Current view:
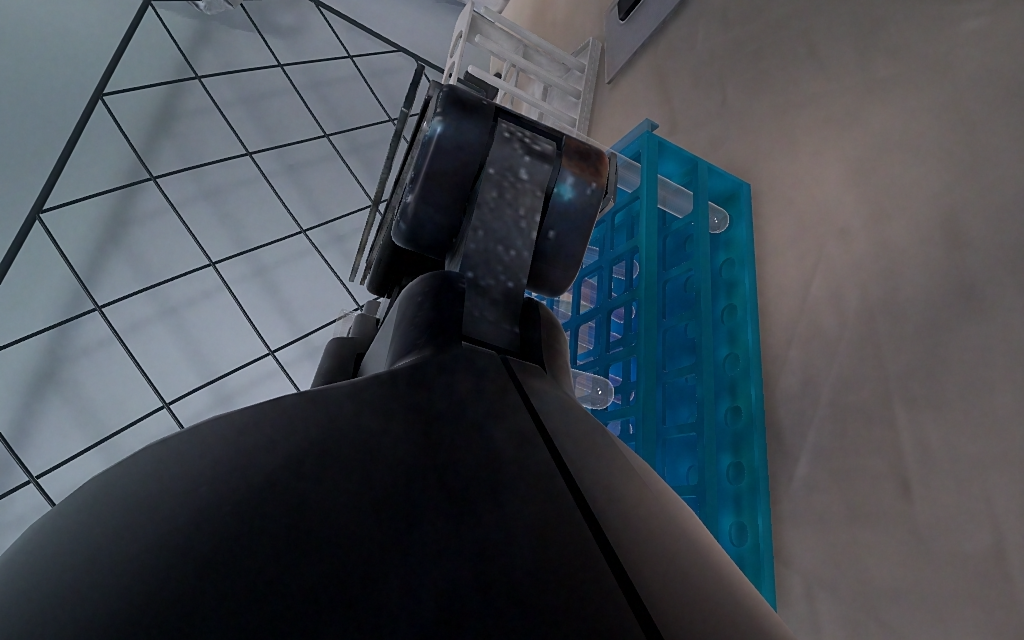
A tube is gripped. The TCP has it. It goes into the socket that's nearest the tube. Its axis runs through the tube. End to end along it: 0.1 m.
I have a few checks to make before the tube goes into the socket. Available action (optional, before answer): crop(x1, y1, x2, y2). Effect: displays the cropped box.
crop(530, 340, 690, 500)
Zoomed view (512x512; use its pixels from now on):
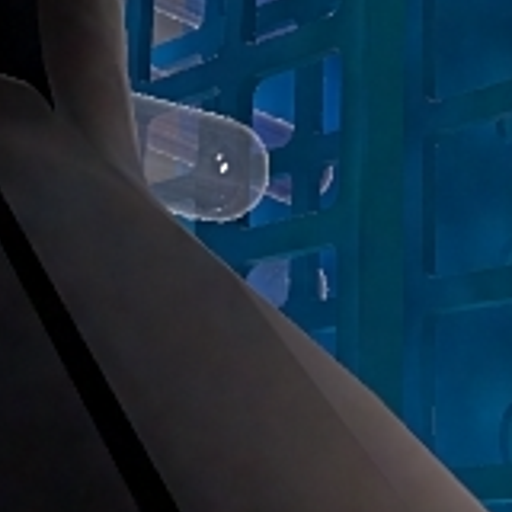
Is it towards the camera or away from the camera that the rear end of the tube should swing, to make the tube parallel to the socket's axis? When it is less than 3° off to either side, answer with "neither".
neither
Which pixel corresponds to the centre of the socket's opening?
(285, 138)
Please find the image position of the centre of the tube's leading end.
(258, 179)
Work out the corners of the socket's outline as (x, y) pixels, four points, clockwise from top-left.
(238, 77), (341, 42), (337, 206), (232, 231)
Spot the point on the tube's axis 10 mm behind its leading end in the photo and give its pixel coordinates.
(186, 161)
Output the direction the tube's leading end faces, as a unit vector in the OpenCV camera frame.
[0.87, 0.26, 0.42]
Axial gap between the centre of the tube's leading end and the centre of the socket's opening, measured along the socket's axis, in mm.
2 mm
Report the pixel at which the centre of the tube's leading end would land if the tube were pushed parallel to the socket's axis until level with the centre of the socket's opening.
(274, 183)
